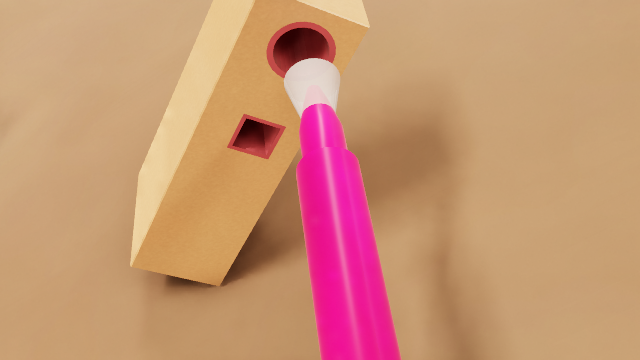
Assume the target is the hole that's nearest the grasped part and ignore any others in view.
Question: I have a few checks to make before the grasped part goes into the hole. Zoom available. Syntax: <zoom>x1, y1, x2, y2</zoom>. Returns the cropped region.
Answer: <zoom>160, 0, 410, 250</zoom>
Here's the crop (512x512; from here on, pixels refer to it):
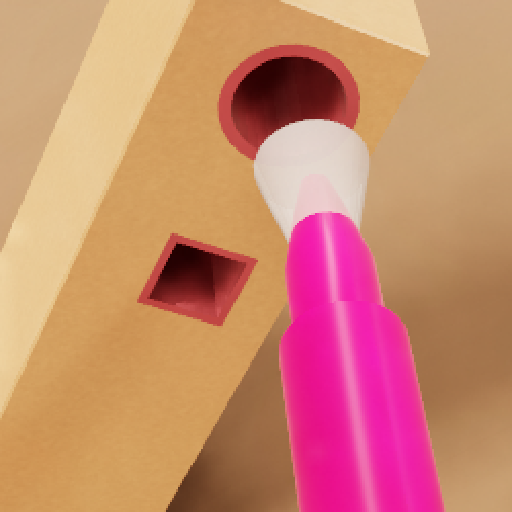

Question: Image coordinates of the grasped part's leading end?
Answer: [309, 156]

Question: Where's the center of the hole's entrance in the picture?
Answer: [289, 107]

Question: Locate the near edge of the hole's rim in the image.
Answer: [280, 57]

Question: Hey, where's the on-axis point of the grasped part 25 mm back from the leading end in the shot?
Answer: [333, 288]

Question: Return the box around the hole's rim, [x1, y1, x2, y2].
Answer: [231, 56, 346, 156]

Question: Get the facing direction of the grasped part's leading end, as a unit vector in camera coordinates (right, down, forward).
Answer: [-0.12, -0.72, 0.69]

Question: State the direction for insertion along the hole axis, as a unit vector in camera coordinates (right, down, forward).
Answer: [-0.11, -0.66, 0.74]

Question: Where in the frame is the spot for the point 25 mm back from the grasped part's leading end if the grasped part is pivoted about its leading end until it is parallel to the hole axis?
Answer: [332, 276]

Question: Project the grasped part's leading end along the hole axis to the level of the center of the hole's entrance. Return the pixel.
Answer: [299, 99]

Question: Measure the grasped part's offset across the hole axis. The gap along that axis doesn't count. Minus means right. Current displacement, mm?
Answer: -1.5 mm

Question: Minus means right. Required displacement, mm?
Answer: 1.5 mm

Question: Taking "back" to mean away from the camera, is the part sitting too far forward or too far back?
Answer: too far forward

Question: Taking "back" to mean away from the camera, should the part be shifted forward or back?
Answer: back

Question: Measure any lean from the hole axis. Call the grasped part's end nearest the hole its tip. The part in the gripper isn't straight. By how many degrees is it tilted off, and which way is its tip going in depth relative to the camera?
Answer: 4°, tip toward the camera

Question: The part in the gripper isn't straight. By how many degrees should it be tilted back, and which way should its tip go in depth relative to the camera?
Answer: 4°, tip away from the camera

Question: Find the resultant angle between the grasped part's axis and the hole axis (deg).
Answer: 4
